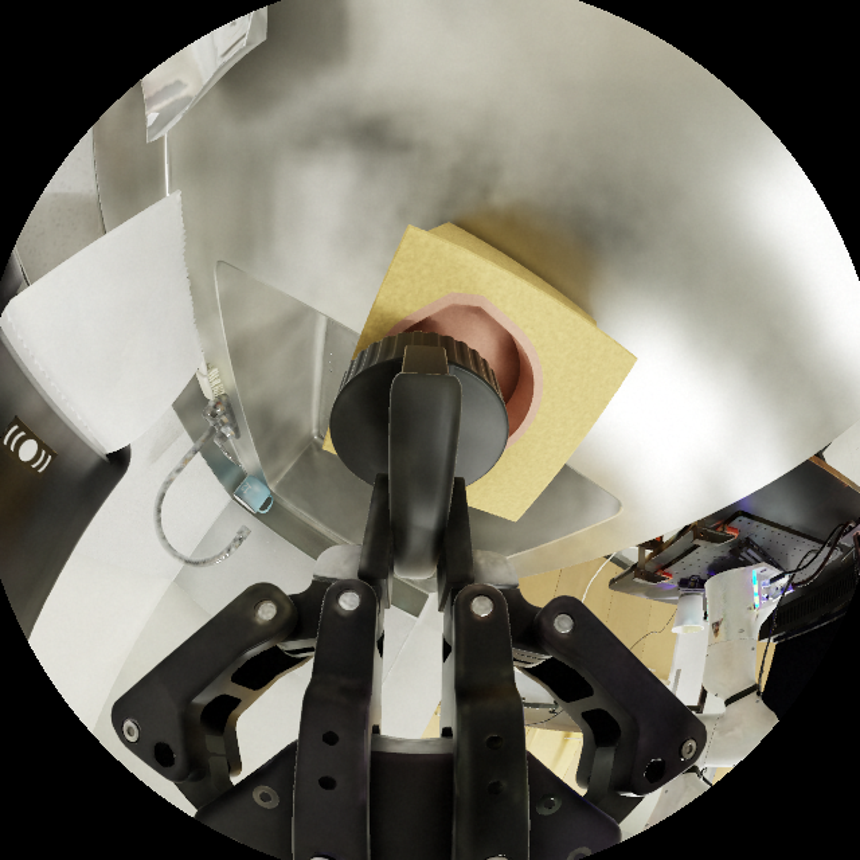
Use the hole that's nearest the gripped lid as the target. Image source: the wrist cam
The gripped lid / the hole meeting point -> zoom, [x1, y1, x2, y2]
[210, 210, 570, 570]
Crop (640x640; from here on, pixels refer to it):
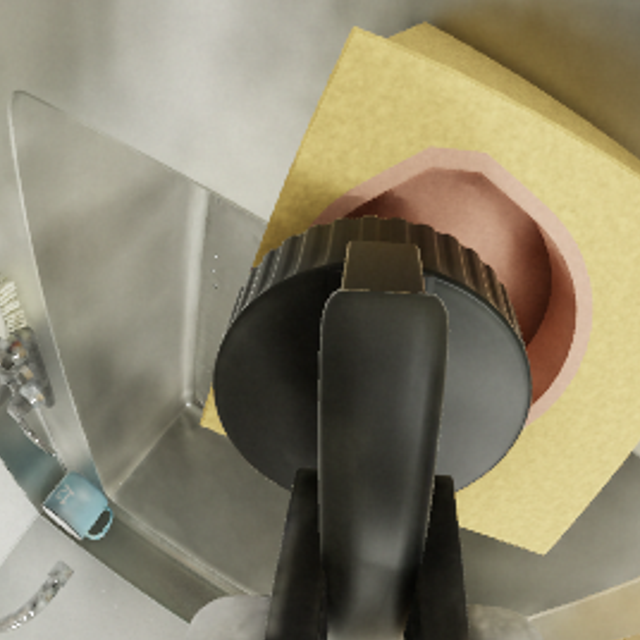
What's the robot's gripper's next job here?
Swing the gripped lid's rear end 3 degrees left and 9 degrees towards the camera, pivoting on its leading end. Move the gripped lid 15.6 mm right and 4.2 mm towards the camera. Then push it straight in.
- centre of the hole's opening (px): [438, 325]
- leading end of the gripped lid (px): [373, 350]
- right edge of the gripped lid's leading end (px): [515, 352]
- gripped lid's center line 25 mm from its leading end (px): [371, 421]
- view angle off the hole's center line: 23 degrees
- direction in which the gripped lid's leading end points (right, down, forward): [-0.01, -0.63, 0.77]
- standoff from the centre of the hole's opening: 6.9 mm
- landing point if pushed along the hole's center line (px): [375, 338]
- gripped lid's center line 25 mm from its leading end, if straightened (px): [364, 404]
